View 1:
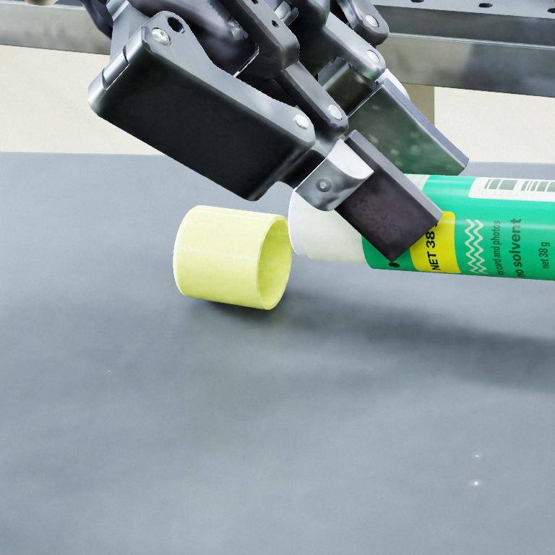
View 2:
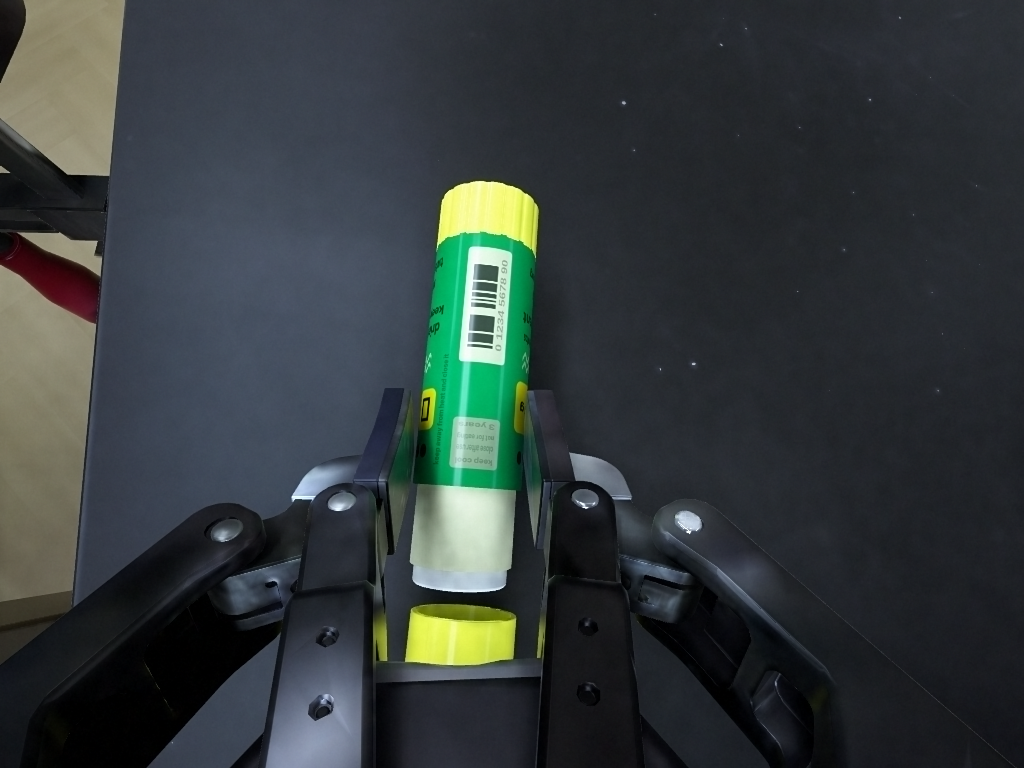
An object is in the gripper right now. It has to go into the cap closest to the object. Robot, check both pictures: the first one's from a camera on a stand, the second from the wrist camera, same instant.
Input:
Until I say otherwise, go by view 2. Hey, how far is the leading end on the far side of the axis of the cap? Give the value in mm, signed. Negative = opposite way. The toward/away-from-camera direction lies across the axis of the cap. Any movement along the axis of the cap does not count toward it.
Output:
-17
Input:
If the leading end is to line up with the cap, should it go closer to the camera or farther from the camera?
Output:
Farther
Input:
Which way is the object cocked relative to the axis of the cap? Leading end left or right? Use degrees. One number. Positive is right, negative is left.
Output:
1
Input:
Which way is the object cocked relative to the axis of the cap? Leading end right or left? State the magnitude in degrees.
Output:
Right, 1°
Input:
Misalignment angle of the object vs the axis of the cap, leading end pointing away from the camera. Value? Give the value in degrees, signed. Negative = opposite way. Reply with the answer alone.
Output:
4
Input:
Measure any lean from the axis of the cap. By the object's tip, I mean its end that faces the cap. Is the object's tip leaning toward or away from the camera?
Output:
It's leaning away from the camera.
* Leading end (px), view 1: (301, 216)
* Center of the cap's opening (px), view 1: (274, 262)
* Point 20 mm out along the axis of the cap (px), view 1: (333, 271)
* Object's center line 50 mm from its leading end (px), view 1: (455, 225)
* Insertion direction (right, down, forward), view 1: [-0.93, -0.14, 0.35]
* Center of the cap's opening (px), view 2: (464, 612)
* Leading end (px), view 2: (459, 583)
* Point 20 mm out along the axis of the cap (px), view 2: (470, 540)
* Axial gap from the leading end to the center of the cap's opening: 9 mm
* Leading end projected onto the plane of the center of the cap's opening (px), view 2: (455, 621)
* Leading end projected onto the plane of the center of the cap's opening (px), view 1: (274, 213)
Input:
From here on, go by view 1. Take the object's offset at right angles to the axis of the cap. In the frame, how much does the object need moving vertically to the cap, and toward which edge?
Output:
16 mm, toward the bottom edge
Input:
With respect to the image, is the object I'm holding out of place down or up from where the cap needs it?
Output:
up
